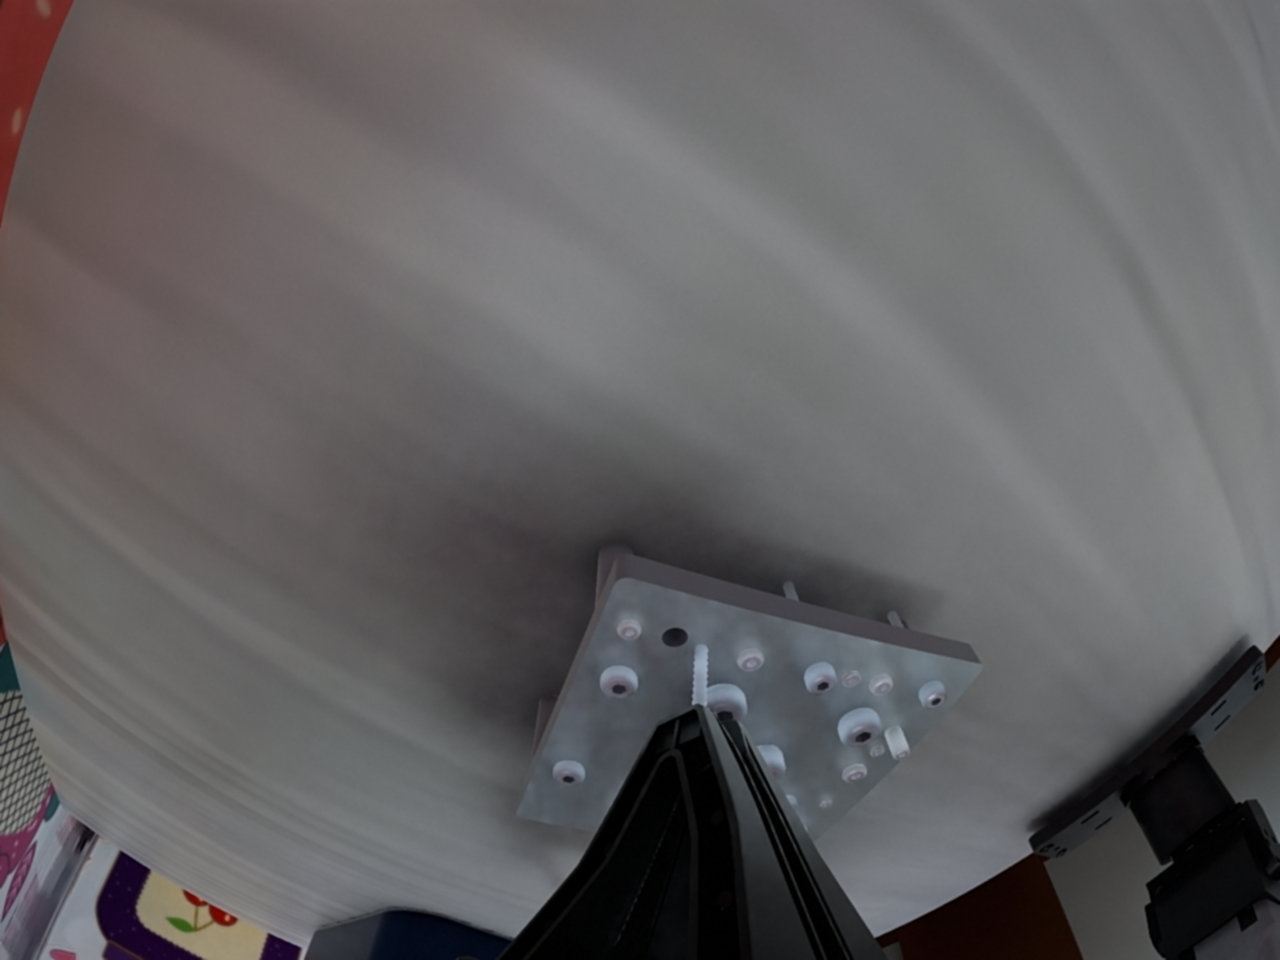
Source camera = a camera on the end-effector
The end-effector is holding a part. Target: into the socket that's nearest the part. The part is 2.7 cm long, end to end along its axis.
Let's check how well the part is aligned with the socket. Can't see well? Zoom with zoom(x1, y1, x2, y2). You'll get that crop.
zoom(650, 600, 770, 720)
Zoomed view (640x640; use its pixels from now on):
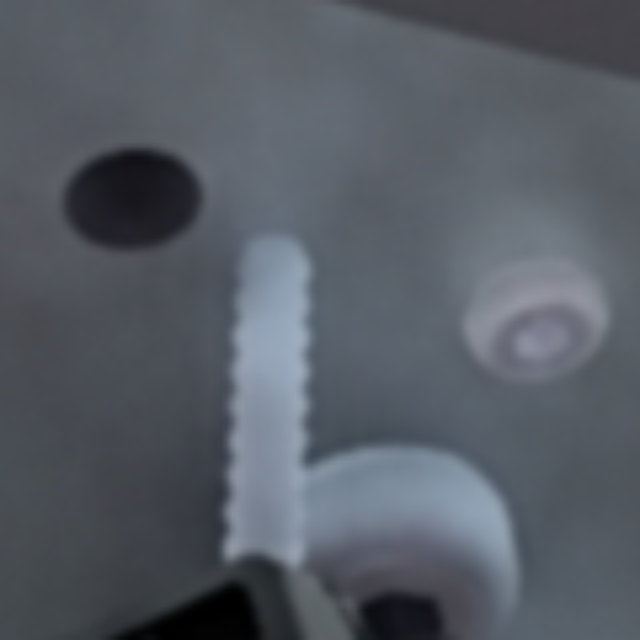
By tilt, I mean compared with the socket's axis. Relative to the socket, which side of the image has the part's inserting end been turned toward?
Right
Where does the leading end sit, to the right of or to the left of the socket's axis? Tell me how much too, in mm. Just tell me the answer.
6 mm right
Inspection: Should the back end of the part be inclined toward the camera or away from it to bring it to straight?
The back end should be inclined 5° toward the camera.
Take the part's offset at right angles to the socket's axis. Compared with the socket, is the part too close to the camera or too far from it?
Too far
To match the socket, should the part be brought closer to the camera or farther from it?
Closer
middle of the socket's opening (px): (132, 200)
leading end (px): (274, 254)
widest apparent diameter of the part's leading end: 74 px
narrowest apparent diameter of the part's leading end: 47 px
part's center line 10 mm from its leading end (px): (268, 430)
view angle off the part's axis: 50°
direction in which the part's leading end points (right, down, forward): [0.10, -0.55, 0.83]
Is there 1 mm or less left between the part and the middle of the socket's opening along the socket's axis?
yes
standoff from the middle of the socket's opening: 0 mm
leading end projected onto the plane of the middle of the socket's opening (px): (273, 248)
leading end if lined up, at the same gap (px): (133, 206)
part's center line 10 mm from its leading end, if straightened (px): (297, 416)
